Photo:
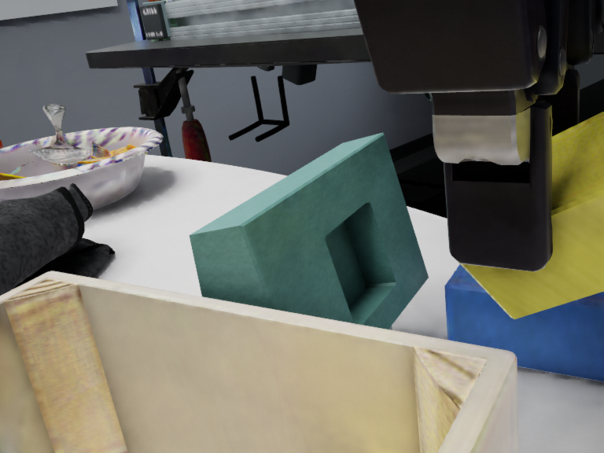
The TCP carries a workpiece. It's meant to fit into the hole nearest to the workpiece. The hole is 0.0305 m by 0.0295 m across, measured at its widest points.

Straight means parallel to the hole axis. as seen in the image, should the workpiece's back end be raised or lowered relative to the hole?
it should be lowered.
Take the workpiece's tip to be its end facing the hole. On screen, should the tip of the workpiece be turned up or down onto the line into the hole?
up
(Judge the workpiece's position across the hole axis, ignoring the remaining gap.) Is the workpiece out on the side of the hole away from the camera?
No
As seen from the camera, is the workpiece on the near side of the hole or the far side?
near
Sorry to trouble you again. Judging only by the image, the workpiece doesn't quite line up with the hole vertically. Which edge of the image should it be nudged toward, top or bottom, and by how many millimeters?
Top, 0.7 mm
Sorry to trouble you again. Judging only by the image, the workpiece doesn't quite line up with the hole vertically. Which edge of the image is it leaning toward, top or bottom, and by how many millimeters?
Bottom, 0.7 mm
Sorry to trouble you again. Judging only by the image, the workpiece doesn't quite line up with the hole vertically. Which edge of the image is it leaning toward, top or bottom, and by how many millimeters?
Bottom, 0.7 mm
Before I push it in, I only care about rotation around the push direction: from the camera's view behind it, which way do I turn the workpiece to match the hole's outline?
Clockwise
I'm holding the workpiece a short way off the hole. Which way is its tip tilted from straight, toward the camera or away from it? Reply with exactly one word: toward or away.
away
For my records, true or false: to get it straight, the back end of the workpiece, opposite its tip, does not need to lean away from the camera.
False
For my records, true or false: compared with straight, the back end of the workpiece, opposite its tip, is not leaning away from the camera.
True
